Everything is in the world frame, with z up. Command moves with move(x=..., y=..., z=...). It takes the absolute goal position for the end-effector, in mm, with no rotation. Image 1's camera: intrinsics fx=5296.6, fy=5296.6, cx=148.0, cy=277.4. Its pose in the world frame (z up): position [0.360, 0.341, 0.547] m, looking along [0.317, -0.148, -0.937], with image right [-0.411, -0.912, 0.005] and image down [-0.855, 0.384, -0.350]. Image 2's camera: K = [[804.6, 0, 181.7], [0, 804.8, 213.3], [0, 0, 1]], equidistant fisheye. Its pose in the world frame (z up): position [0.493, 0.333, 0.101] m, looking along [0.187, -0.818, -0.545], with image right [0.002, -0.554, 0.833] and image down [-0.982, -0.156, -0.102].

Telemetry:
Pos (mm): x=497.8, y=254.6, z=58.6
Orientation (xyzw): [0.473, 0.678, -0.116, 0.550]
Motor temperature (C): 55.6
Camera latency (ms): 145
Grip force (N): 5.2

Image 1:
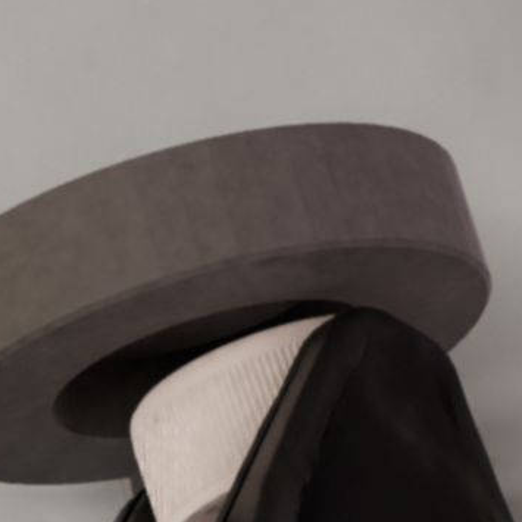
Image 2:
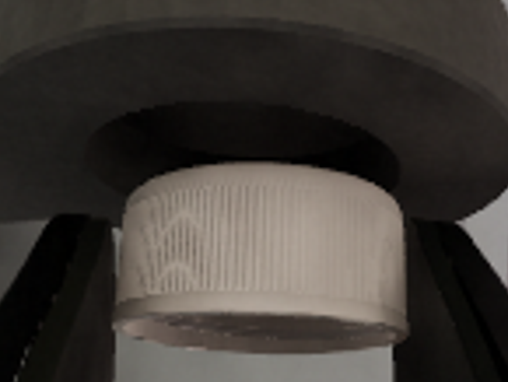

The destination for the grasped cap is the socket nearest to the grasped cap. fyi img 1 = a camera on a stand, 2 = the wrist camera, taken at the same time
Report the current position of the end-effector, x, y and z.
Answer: x=497.8, y=254.6, z=58.6
